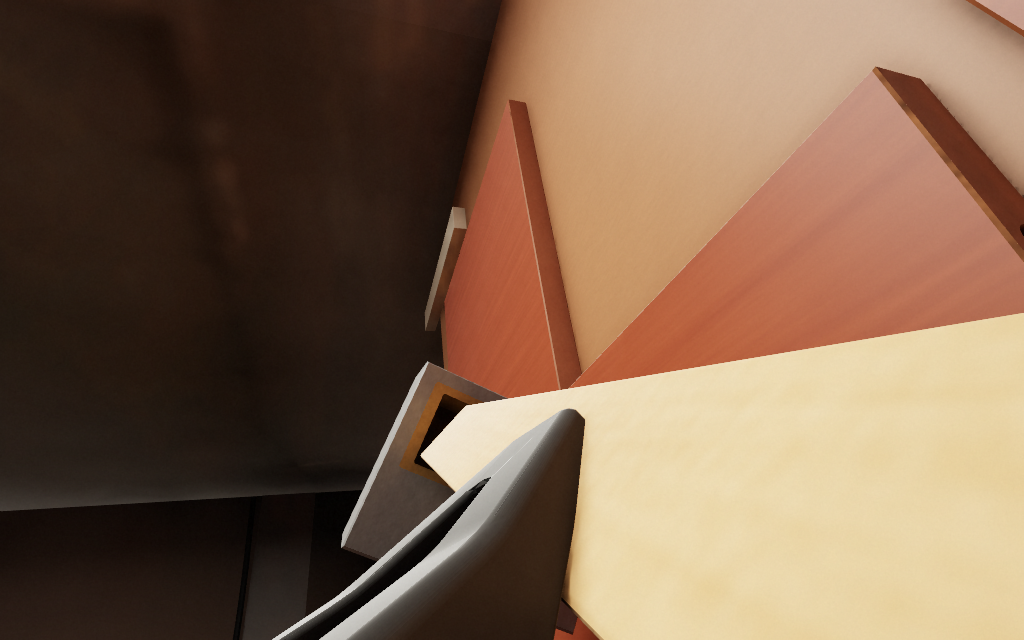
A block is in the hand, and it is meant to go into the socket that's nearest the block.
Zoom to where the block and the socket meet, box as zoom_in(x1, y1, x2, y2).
zoom_in(320, 290, 670, 640)
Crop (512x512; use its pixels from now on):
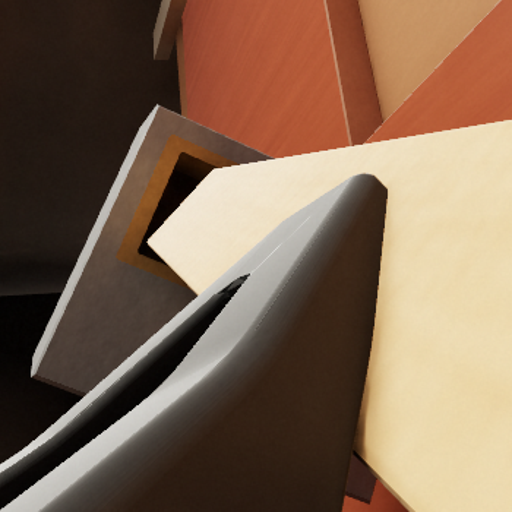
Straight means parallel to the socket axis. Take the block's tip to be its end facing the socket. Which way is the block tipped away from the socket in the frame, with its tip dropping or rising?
rising
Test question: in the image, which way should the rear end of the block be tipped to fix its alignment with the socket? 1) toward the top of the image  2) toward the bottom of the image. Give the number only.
1
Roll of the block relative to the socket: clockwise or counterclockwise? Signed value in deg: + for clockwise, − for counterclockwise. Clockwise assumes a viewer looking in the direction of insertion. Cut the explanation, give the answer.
19.5
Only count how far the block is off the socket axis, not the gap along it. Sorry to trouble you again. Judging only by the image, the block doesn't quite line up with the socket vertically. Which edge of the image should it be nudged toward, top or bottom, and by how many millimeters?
Top, 6 mm
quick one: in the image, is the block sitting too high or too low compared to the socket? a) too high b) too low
b
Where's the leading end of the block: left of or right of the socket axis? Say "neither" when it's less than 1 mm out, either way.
neither
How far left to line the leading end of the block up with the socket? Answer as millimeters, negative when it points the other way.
0
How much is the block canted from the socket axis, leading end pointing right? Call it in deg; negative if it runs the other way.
3.2
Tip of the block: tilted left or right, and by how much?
Right by 3.2°
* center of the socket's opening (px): (226, 229)
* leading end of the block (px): (230, 252)
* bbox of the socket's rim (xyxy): [136, 151, 309, 309]
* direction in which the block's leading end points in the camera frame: [-0.25, 0.19, 0.95]
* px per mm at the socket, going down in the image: 3.6
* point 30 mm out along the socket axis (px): (255, 225)
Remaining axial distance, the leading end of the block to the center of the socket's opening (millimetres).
Can't tell exactly when looking along the axis: about 0 to 22 mm. A side view would help.
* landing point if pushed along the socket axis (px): (227, 252)
